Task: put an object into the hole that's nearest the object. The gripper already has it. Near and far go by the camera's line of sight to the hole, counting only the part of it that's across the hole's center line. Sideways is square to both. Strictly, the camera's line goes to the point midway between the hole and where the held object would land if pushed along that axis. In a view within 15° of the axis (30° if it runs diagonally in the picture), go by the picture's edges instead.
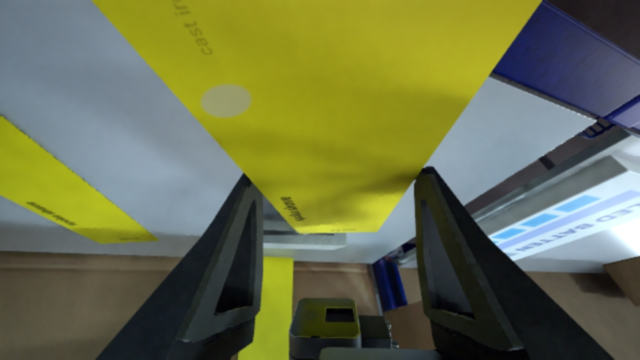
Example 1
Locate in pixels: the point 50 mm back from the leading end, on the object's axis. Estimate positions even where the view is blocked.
(337, 219)
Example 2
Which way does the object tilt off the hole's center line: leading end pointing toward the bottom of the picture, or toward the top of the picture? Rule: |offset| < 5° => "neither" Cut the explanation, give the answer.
Down
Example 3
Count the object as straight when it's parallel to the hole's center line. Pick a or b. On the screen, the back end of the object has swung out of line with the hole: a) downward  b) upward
b
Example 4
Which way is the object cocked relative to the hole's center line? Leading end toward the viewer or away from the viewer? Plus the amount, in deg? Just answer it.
Away, 20.3°
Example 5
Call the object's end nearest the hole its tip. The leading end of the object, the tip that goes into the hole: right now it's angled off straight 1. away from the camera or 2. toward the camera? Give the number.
1
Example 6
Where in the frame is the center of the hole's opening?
(299, 232)
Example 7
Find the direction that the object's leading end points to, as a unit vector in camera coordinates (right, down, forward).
[0.08, 0.41, 0.91]
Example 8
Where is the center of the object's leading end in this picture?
(338, 232)
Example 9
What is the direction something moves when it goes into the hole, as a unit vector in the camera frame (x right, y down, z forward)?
[-0.32, 0.37, 0.87]
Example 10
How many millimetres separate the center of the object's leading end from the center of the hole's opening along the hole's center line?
Can't tell exactly from this far: roughly 21 to 46 mm. A closer look would help.
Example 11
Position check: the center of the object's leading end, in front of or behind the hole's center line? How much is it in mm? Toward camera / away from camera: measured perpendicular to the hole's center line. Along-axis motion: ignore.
Behind, 28.0 mm
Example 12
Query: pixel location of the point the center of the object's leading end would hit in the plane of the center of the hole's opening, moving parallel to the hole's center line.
(329, 236)
